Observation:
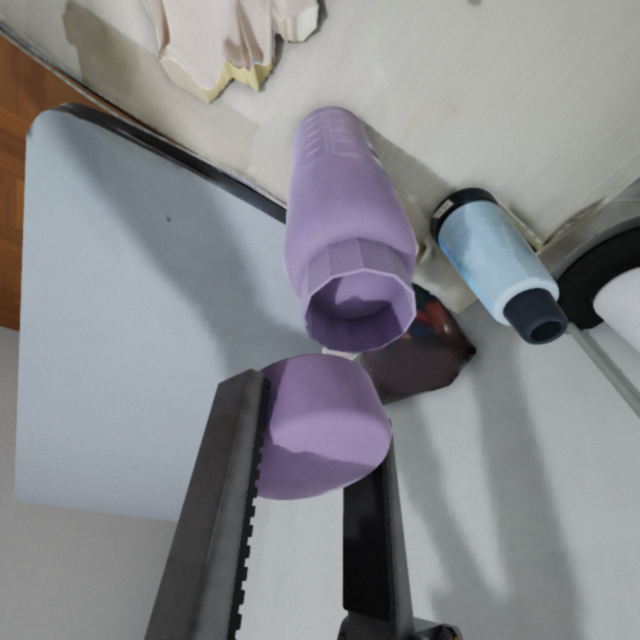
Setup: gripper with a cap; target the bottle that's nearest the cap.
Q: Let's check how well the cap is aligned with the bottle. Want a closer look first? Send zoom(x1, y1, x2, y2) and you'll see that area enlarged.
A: zoom(170, 150, 480, 460)
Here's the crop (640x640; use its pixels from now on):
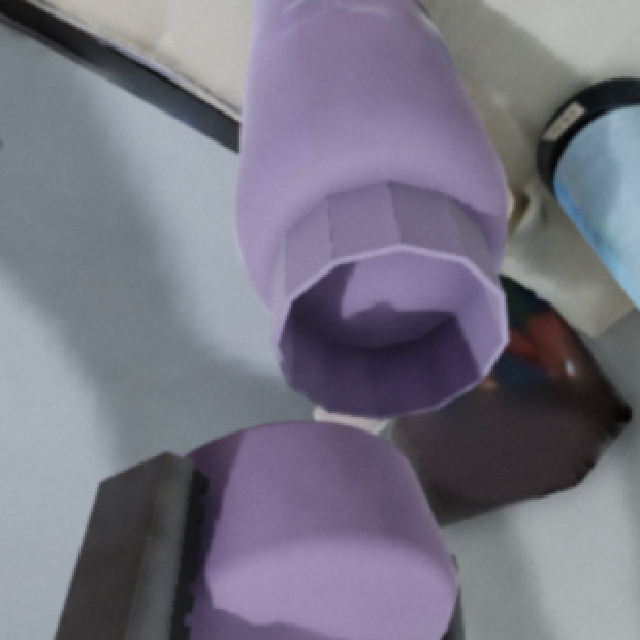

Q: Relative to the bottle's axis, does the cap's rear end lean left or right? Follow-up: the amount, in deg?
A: right, 11 degrees

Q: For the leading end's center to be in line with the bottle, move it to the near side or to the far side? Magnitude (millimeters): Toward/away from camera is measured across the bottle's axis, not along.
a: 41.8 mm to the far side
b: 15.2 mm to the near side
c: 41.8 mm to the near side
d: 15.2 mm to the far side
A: b

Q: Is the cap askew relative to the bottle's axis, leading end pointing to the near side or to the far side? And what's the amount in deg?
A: far side, 2 degrees
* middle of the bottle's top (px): [390, 343]
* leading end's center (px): [276, 518]
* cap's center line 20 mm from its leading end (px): [297, 615]
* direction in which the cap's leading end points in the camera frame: [-0.22, -0.64, 0.73]
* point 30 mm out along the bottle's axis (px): [410, 459]
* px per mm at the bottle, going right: 4.8
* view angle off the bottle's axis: 44 degrees
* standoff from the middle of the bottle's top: 30.6 mm
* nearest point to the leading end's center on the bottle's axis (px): [410, 461]
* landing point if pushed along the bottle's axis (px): [277, 400]
